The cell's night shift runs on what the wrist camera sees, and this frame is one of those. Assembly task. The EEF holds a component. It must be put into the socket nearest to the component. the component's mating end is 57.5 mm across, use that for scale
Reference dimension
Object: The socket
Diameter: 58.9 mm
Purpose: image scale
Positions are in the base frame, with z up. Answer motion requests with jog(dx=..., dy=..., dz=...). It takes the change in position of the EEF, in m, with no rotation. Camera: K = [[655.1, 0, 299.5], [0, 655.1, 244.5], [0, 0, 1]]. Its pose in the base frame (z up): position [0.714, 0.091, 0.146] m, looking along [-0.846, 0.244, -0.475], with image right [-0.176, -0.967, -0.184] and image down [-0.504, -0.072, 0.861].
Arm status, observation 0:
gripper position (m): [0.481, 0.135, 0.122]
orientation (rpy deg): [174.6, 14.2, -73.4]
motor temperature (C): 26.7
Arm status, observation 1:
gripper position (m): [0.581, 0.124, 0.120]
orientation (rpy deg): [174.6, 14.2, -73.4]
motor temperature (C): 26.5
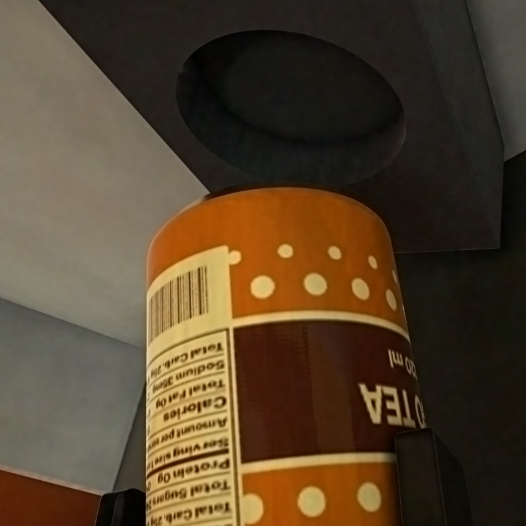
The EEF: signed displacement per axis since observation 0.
[0.100, -0.011, -0.002]

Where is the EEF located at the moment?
[0.581, 0.124, 0.120]

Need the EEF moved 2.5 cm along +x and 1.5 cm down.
jog(dx=0.025, dy=0.000, dz=-0.015)
